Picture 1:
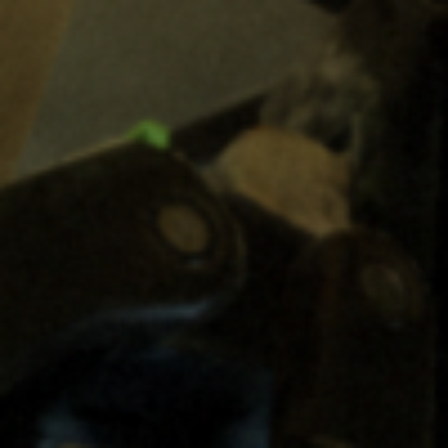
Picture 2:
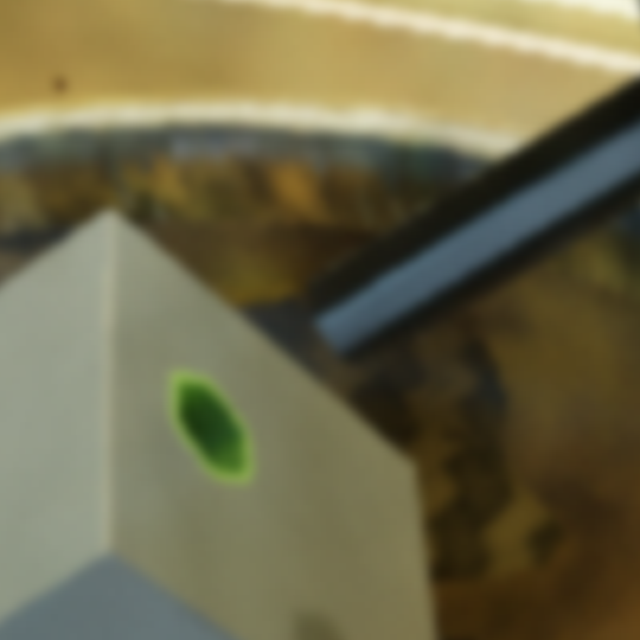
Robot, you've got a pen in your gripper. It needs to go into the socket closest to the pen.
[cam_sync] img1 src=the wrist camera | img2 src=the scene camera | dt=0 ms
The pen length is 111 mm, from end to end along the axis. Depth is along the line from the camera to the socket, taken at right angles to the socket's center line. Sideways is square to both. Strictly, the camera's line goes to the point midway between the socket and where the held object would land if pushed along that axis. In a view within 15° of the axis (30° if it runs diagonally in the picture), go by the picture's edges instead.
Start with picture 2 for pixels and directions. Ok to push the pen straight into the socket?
No. Shift the pen 1.6 mm down in the image. Then push it straight in.
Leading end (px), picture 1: (197, 149)
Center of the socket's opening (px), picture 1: (154, 163)
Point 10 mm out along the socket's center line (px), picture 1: (193, 149)
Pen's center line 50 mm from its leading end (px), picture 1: (439, 56)
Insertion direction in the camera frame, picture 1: [-0.48, 0.21, 0.85]
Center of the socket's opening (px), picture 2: (212, 427)
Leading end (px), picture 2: (339, 324)
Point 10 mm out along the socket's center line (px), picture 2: (311, 366)
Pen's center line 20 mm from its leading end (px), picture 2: (557, 189)
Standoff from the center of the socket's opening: 13.7 mm
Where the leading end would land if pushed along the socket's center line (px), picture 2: (202, 409)
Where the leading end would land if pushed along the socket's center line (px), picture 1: (143, 167)
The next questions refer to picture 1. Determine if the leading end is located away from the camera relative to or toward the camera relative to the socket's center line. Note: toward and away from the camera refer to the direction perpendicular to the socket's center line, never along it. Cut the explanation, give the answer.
Toward
